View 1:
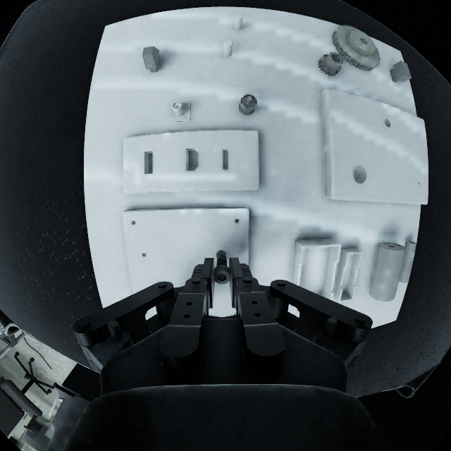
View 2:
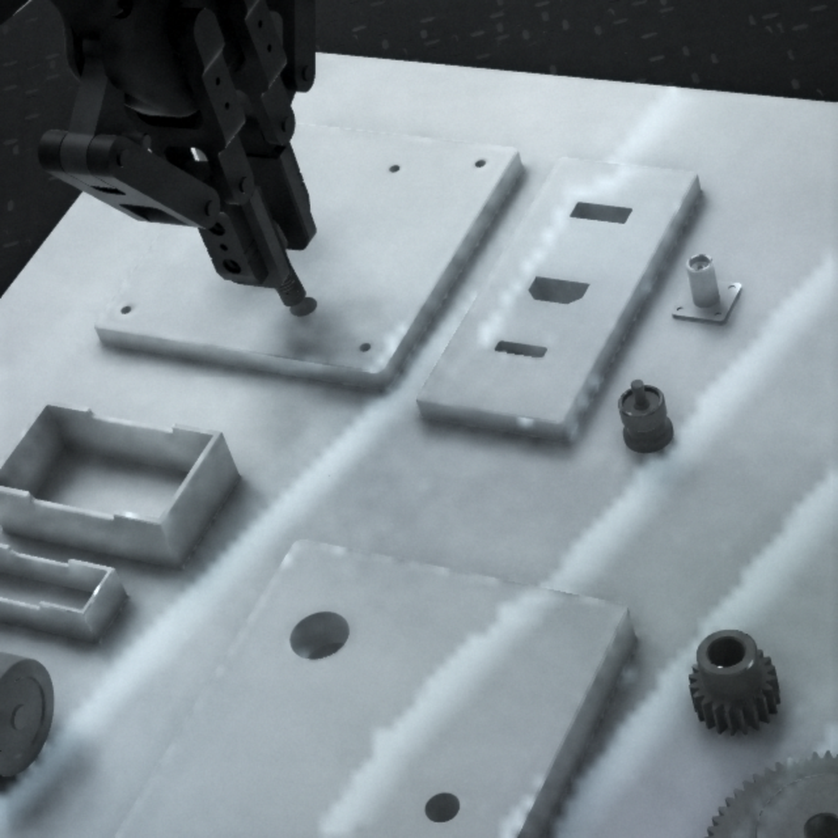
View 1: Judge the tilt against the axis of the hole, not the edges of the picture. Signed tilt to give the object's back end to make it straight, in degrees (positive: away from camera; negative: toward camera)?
-10°
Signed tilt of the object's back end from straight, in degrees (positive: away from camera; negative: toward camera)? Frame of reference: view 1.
+10°
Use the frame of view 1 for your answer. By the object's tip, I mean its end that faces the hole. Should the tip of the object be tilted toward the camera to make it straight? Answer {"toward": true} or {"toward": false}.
{"toward": false}
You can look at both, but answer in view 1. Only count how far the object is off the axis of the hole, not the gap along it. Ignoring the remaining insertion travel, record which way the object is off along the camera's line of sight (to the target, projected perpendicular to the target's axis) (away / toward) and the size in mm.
Away, 2.0 mm
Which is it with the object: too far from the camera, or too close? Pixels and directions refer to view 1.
Too far from the camera, 2.0 mm.
